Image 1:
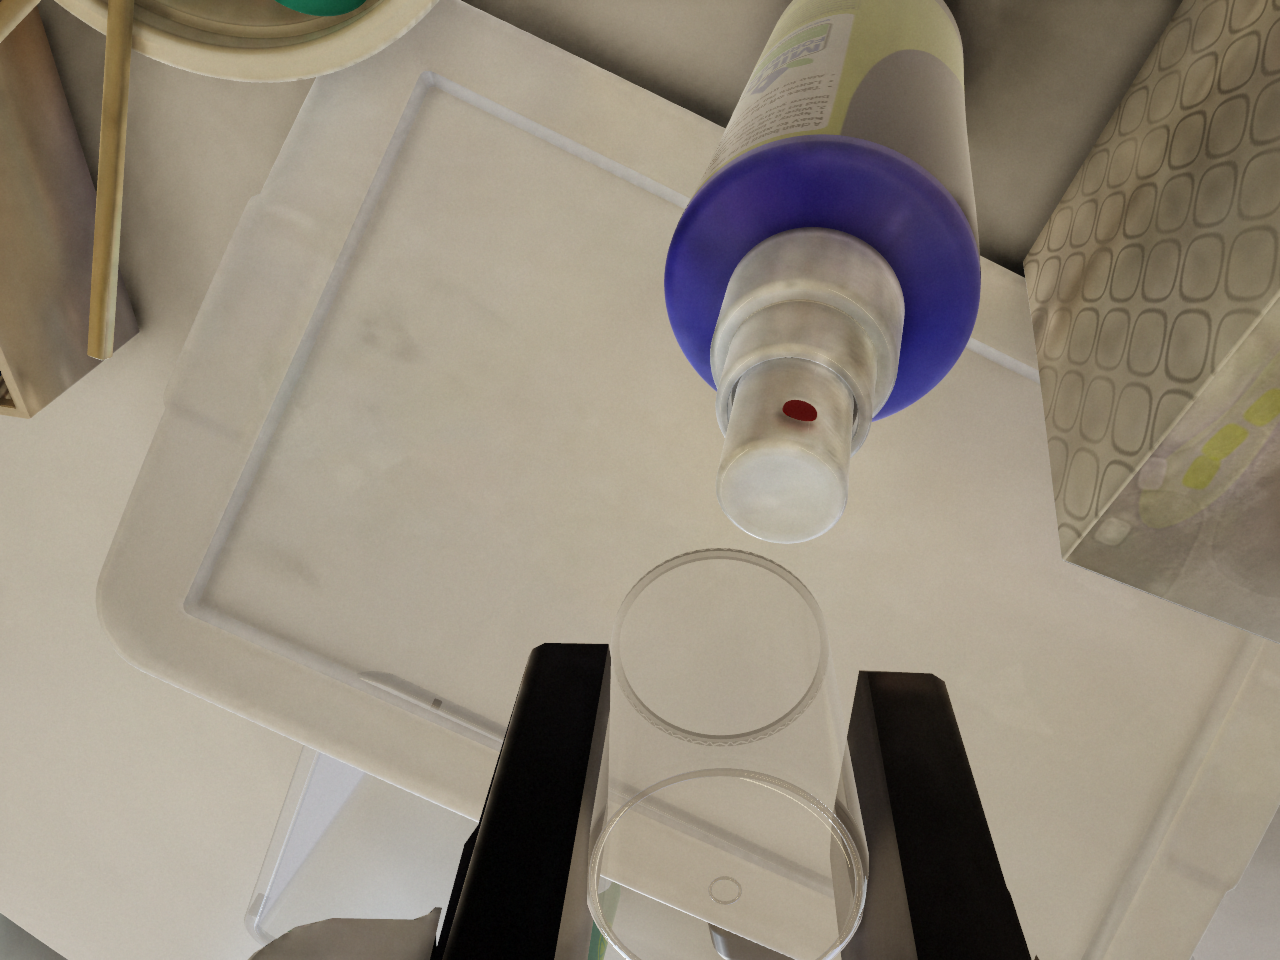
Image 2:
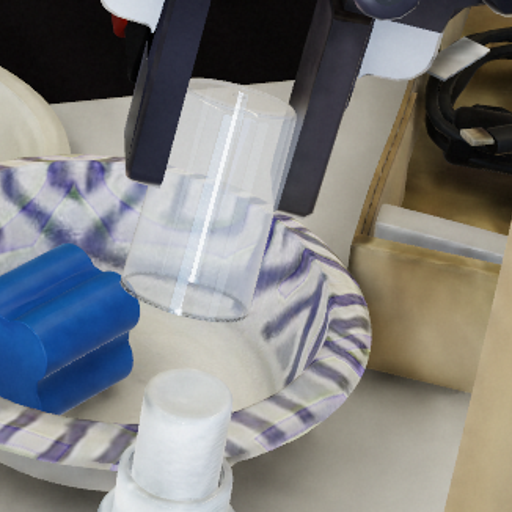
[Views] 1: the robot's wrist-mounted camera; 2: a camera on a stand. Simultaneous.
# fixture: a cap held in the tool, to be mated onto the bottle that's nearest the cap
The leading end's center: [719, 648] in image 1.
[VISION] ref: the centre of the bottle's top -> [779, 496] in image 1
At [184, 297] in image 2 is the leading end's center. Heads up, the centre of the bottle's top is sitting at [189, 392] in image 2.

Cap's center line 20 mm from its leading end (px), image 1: [721, 756]
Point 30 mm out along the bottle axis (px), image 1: [744, 679]
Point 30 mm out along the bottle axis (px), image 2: [208, 256]
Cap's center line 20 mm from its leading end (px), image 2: [213, 189]
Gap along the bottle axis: 23.3 mm
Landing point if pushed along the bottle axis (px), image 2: [170, 402]
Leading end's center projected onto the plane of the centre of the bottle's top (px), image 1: [749, 514]

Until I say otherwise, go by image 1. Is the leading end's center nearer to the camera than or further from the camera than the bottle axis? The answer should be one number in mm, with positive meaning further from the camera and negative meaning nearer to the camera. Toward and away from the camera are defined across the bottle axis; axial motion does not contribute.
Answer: 3.7

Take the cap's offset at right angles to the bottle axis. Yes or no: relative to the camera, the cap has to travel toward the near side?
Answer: Yes

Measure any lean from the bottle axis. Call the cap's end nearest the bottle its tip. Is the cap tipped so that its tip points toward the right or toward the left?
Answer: Its tip points toward the left.

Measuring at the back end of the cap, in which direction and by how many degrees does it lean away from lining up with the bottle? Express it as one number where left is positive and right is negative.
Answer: -7°

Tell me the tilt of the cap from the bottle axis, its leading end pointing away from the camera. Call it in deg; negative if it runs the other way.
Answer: 19

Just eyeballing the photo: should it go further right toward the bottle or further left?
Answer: It should go further right.

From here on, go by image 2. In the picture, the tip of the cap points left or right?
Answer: left

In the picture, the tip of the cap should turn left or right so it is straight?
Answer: right
